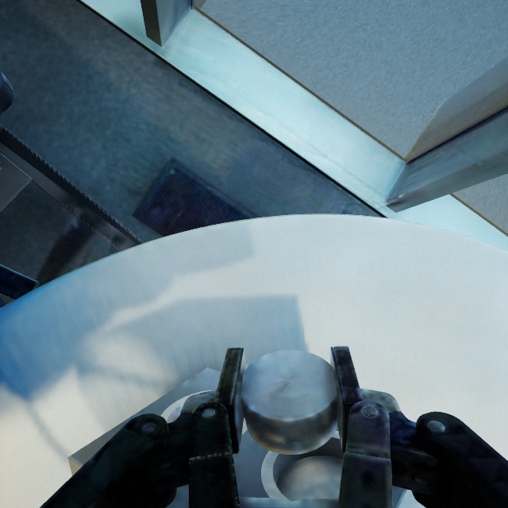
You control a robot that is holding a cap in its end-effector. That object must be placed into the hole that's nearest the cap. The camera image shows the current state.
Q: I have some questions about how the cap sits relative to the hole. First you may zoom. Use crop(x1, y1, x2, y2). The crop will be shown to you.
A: crop(170, 218, 460, 508)
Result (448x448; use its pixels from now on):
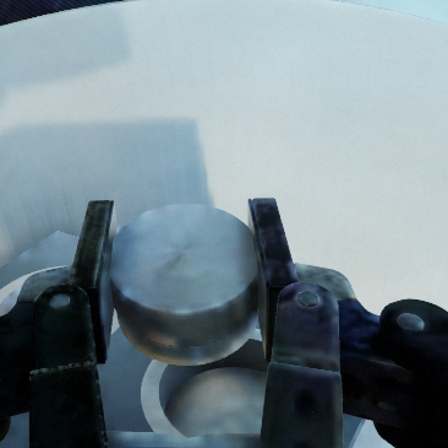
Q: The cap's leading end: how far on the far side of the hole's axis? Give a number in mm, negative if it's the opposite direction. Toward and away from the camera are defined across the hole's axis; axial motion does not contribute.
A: +2.3
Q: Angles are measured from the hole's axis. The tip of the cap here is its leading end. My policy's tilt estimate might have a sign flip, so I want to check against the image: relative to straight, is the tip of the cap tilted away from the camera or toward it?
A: The tip is tilted away from the camera.
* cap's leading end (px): (187, 303)
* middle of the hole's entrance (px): (234, 388)
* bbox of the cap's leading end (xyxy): [117, 252, 259, 365]
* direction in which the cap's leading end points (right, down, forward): [0.11, 0.90, 0.41]
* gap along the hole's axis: 24.8 mm
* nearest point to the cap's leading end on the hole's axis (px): (228, 307)
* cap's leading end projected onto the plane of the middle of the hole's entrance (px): (194, 382)
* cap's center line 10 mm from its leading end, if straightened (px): (184, 269)
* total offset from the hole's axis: 10.9 mm
